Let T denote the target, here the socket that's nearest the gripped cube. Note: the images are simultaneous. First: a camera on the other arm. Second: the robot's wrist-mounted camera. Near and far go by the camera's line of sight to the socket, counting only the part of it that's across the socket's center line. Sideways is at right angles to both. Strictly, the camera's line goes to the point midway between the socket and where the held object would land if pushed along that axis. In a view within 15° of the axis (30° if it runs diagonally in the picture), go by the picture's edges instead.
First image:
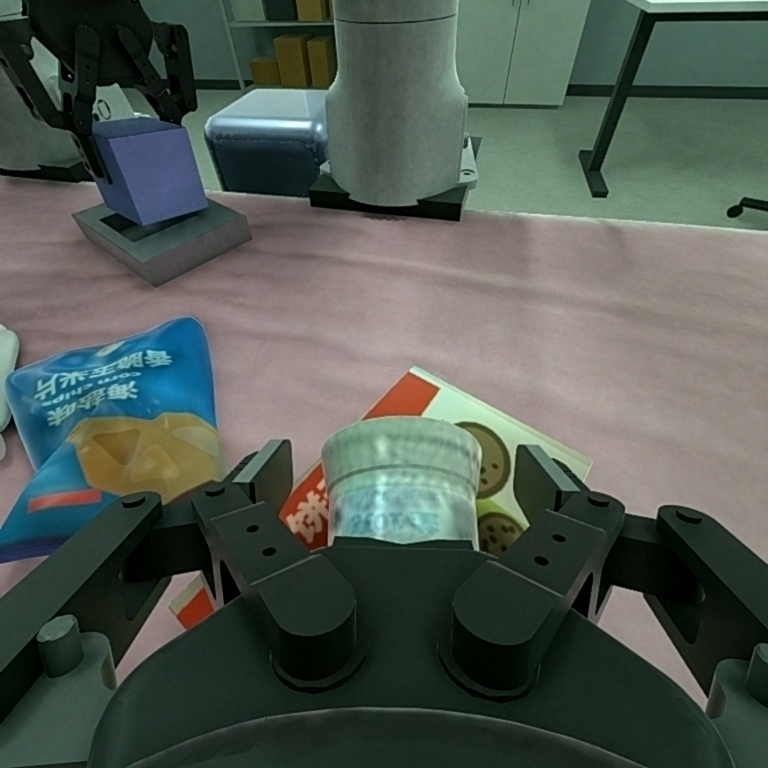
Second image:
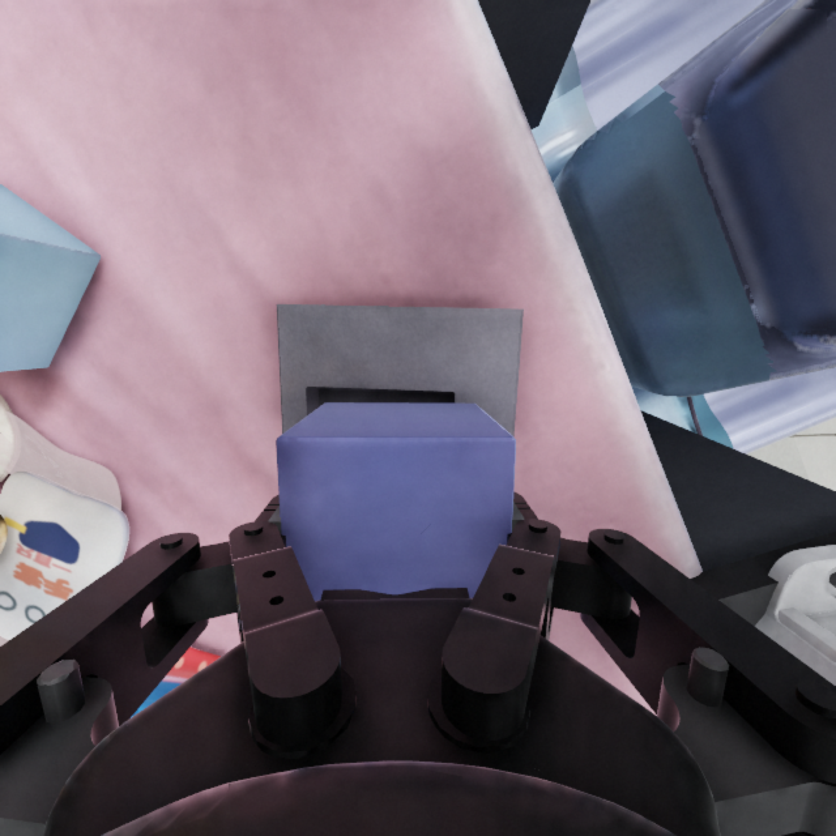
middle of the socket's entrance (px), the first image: (149, 217)
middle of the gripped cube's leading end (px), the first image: (158, 207)
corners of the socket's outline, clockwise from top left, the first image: (98, 219), (162, 195), (199, 214), (133, 242)
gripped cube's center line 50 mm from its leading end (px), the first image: (137, 149)
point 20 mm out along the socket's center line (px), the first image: (138, 196)
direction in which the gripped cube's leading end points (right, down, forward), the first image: [-0.02, 0.73, 0.69]
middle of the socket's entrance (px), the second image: (379, 465)
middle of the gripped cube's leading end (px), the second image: (400, 480)
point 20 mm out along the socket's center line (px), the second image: (370, 481)
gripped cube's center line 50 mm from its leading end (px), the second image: (398, 530)
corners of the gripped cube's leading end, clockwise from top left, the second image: (323, 402), (476, 402), (471, 552), (328, 553)
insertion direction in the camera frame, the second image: [0.08, -0.21, 0.98]
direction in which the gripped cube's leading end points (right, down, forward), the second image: [-0.03, -0.18, 0.98]
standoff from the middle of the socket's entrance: 0.006 m
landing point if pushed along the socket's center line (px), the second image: (402, 475)
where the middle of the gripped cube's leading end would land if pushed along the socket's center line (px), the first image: (161, 214)
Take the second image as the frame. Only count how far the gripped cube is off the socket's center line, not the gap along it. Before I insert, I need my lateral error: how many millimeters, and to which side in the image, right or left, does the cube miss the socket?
12 mm, right
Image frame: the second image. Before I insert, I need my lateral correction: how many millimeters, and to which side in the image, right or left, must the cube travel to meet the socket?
12 mm, left
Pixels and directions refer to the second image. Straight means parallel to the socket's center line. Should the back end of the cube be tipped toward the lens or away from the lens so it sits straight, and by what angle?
Away from the lens, 4°
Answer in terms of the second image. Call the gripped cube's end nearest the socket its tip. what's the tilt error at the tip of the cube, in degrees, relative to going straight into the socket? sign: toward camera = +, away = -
-4°
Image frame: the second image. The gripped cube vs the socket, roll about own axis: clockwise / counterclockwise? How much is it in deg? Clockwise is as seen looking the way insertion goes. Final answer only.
counterclockwise, 1°
